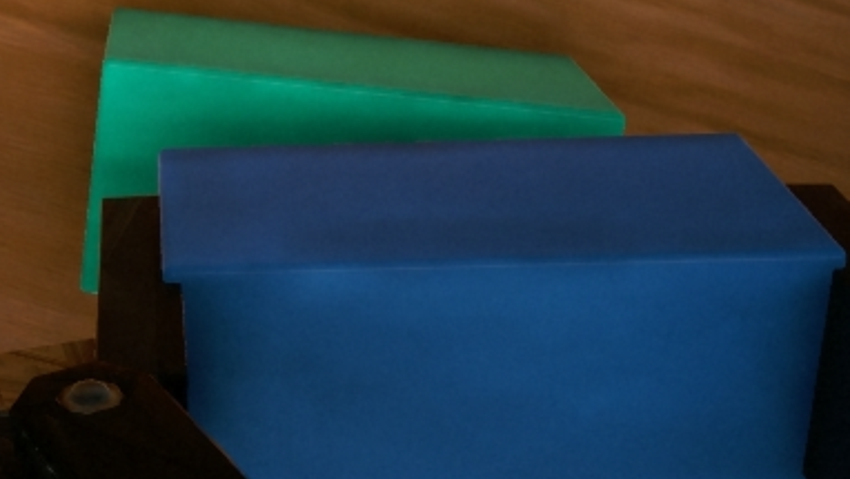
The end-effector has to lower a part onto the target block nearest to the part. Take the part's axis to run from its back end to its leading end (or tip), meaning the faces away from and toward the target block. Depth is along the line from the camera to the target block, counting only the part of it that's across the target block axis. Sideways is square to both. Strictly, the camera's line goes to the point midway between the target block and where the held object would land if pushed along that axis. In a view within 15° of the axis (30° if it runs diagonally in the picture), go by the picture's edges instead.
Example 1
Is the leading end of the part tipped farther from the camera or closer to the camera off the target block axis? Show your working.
If it were straight, the part would be seen about 22° from end-on
It's seen about 28° from end-on
Its back end leans 28 - 22 = 6° farther from the camera, so its leading end points closer to the camera
Final answer: Closer

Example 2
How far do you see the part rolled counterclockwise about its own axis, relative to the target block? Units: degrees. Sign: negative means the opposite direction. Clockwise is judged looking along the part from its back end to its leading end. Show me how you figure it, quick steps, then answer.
Across its leading end, its midline runs from (160, 270) to (724, 255)
Matched to the target block, that would run from (162, 237) to (717, 289)
So it's rolled about 8° counterclockwise
Final answer: 8

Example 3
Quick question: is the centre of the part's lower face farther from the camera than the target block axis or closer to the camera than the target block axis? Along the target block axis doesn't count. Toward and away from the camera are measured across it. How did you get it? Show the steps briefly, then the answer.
Leading end at (442, 263), target block at (348, 207)
Gap along the axis ≈ 16.8 mm
Pushed straight on, it lands at (420, 212)
Its miss has a component of 28.1 px farther from the camera
Scale that way ≈ 8.17 px/mm
Offset = 28.1 / 8.17 = 3.4 mm
Final answer: Farther

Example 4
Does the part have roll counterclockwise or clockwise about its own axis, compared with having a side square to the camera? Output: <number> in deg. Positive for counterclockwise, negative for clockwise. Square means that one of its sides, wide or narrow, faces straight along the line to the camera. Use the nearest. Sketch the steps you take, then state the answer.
Across its leading end, its midline runs from (160, 270) to (724, 255)
Square to the camera, that would run from (181, 360) to (716, 160)
So it's rolled about 22° clockwise
Final answer: -22
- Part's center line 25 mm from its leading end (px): (488, 382)
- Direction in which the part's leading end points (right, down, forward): [-0.01, -0.40, 0.92]
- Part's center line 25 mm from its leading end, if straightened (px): (482, 359)
